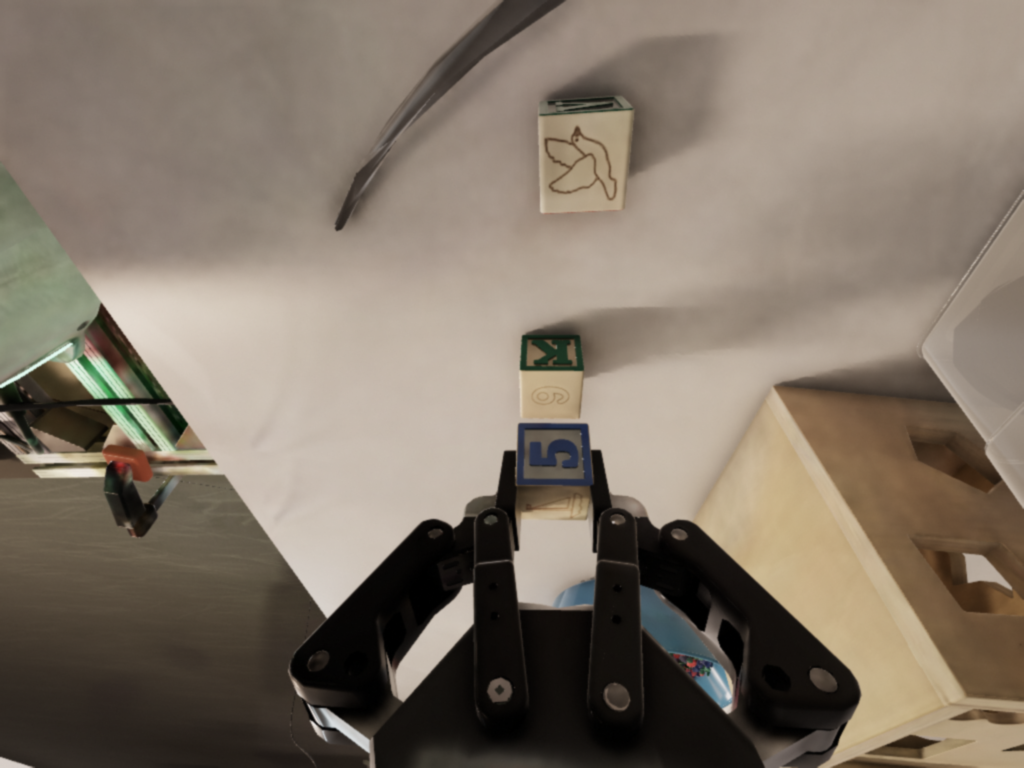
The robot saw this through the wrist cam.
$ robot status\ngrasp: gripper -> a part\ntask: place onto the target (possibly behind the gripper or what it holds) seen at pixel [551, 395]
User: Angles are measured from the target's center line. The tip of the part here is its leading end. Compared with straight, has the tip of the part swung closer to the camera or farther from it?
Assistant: closer
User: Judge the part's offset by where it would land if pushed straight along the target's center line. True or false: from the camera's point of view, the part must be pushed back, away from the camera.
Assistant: False
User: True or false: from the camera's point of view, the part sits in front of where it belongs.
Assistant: False
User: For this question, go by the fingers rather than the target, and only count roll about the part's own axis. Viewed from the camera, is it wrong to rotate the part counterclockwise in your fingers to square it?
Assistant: No
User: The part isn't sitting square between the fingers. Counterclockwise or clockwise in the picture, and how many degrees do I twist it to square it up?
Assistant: Counterclockwise, 2°
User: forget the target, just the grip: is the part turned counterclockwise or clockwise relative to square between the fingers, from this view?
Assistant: clockwise
